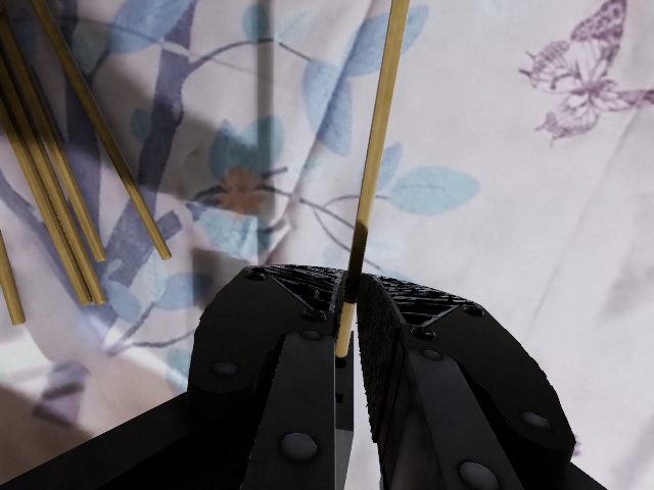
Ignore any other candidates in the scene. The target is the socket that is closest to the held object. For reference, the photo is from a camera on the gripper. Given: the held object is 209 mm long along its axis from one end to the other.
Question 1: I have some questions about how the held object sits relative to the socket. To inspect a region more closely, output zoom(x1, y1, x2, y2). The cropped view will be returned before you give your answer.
zoom(280, 290, 390, 400)
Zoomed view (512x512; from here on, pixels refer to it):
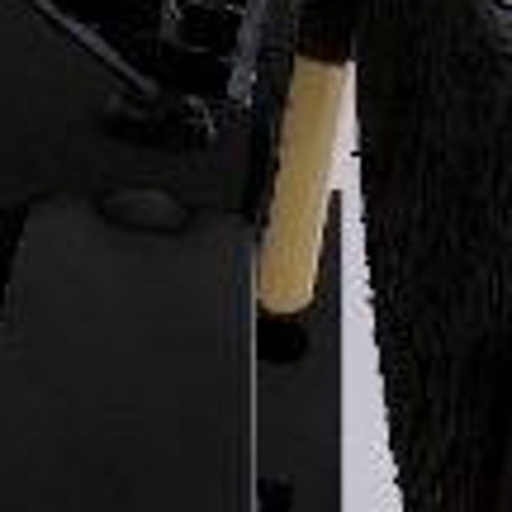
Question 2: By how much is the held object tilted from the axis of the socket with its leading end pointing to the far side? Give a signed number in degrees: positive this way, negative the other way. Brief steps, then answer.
If it were straight, the held object would be seen about 56° from end-on
It's seen about 61° from end-on
Its back end leans 61 - 56 = 5° to the far side, so its leading end points to the near side
=> -5
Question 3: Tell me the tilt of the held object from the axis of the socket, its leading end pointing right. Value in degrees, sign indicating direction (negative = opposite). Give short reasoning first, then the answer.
Leading end at [279, 301]
20 mm back along its center line: [315, 87]
If it were straight, that would be at [309, 96]
The difference has a component of 4.4 px right
At about 11.98 px/mm, that's 4.4 / 11.98 = 0.4 mm
Its back end leans asin(0.4 / 20) = 1° that way, so its leading end points left
=> -1
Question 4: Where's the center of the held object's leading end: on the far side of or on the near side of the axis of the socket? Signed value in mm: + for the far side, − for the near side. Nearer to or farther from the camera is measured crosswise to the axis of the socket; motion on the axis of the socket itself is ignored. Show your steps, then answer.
Leading end at [279, 301], socket at [273, 339]
Gap along the axis ≈ 1.6 mm
Pushed straight in, it lands at [276, 316]
Its miss has a component of 23.5 px to the far side
Scale that way ≈ 7.03 px/mm
Offset = 23.5 / 7.03 = 3.3 mm
=> 3.3
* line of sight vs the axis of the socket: 54°
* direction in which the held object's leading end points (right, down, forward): [-0.15, 0.97, 0.21]
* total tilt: 6°
